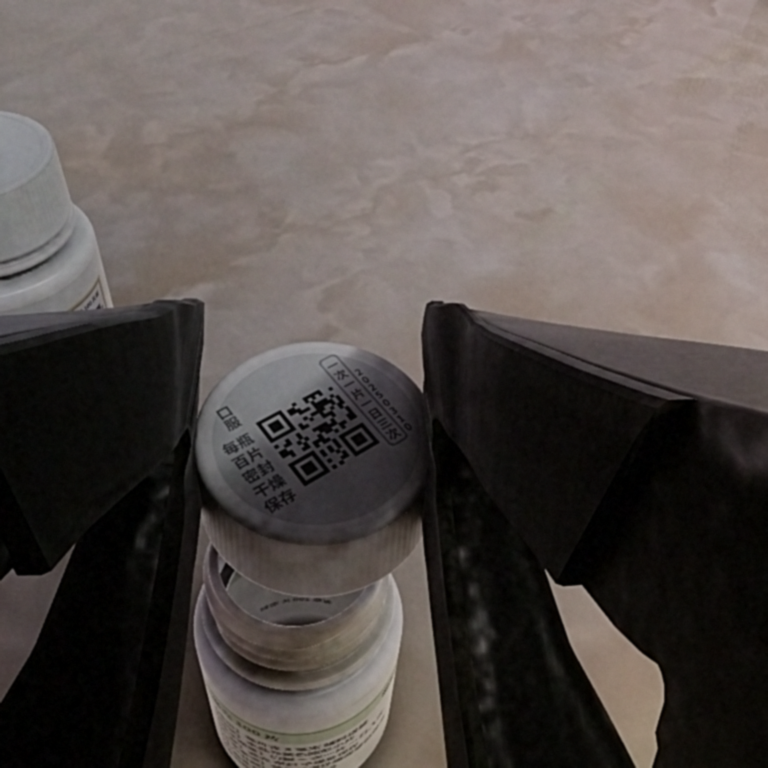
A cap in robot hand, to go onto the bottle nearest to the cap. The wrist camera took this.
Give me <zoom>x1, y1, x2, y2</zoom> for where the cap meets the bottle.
<zoom>130, 320, 540, 730</zoom>
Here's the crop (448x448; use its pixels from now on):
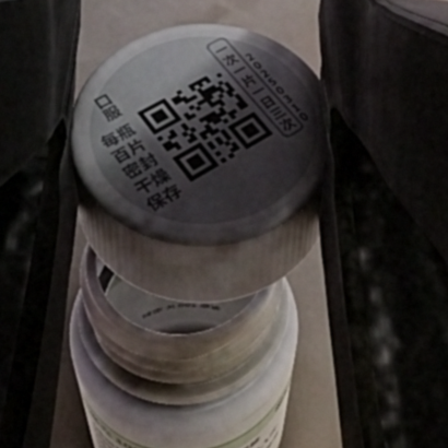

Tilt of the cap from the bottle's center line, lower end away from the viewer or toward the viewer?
away

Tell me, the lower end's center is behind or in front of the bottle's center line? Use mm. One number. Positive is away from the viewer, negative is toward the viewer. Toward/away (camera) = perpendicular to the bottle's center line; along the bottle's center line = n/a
0.1

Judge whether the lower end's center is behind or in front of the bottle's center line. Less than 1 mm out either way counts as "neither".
neither

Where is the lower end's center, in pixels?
(204, 185)

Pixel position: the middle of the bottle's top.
(182, 254)

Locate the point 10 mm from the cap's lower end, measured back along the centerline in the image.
(204, 130)

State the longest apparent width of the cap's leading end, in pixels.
254

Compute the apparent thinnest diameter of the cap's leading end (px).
219

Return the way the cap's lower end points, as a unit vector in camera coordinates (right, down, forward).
[-0.07, 0.62, 0.78]

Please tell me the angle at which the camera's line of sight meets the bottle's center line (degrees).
31

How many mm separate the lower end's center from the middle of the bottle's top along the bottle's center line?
13.5 mm

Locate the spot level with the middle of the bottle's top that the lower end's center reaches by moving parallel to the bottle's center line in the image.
(205, 253)

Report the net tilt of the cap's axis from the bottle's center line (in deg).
4
